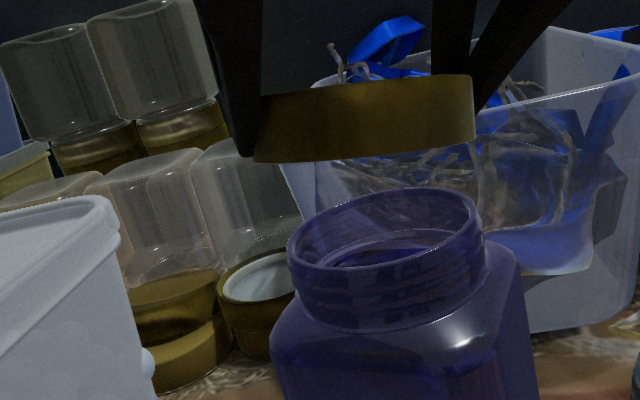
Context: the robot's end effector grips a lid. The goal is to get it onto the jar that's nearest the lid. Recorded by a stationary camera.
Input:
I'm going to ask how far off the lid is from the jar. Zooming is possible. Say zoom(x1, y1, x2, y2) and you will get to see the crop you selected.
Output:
zoom(210, 0, 580, 370)
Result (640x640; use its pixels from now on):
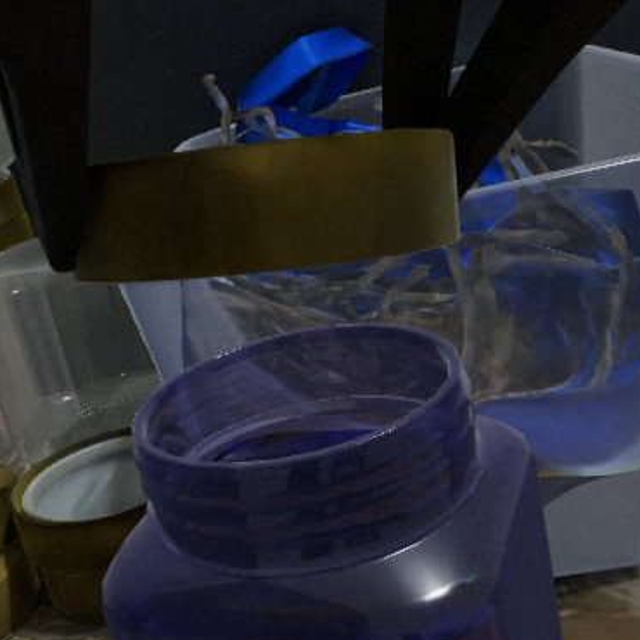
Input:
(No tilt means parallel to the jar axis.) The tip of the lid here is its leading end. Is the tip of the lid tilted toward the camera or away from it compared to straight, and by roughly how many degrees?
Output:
Toward the camera, 11°
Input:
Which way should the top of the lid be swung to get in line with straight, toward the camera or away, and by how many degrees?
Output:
Toward the camera, 11°
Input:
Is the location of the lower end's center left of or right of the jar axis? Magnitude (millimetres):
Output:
0.3 mm right
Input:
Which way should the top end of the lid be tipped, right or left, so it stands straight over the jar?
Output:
It should be tipped left.
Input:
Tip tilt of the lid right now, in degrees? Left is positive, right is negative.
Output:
+8°
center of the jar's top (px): (291, 385)
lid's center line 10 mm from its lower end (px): (256, 191)
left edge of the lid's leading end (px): (75, 278)
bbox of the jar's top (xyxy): [132, 322, 460, 466]
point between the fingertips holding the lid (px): (243, 230)
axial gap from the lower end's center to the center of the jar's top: 20.8 mm
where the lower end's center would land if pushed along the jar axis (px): (292, 383)
